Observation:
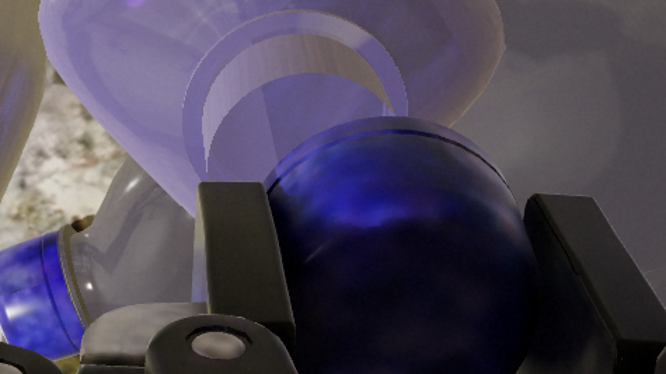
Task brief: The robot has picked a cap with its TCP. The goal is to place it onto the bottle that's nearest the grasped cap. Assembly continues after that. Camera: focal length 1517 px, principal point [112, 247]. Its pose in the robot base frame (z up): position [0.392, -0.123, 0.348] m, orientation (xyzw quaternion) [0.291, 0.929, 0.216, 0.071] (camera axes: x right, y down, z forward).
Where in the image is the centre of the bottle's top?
[307, 167]
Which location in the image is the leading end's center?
[379, 235]
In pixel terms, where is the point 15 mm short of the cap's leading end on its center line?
[396, 308]
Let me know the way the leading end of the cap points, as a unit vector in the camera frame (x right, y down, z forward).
[0.03, -0.52, 0.85]
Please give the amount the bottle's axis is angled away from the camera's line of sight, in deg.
24°
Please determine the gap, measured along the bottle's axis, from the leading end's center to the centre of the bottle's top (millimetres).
24.6 mm
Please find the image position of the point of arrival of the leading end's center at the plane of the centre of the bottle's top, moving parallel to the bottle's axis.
[350, 152]
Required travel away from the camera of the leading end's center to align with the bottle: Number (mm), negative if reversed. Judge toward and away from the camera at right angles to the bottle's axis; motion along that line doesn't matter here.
0.2
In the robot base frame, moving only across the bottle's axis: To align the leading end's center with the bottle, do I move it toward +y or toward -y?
-y
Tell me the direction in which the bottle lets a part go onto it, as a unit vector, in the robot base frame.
[0.00, 0.00, -1.00]
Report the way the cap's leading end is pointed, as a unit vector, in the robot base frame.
[-0.07, -0.06, -1.00]
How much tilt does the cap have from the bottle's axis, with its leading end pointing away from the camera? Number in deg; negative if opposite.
-4
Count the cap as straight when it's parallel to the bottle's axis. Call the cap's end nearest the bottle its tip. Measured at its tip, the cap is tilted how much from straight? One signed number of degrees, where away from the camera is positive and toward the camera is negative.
-4°
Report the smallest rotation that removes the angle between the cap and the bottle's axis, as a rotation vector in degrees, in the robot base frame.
[3, -4, 0]
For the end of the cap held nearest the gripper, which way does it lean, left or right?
left
